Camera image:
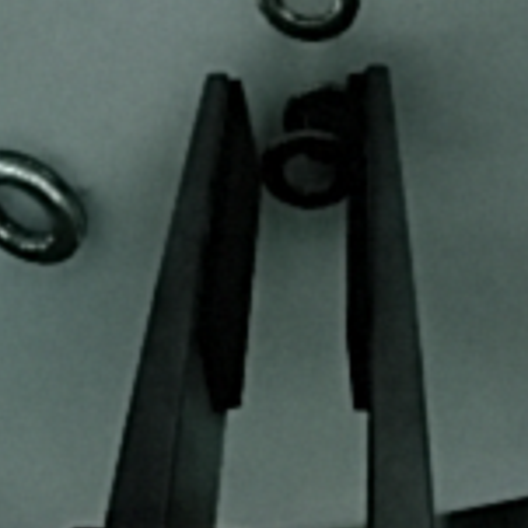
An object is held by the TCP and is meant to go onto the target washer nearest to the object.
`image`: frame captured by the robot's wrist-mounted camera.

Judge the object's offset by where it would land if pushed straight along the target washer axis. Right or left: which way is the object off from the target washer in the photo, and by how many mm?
Left, 1.1 mm
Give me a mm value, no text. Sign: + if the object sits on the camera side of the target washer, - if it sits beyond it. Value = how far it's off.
-8.1
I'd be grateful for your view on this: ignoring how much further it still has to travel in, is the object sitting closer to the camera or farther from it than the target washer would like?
farther
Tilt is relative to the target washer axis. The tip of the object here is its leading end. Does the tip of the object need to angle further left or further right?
Further right
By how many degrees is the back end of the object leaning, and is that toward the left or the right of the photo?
11°, toward the right.
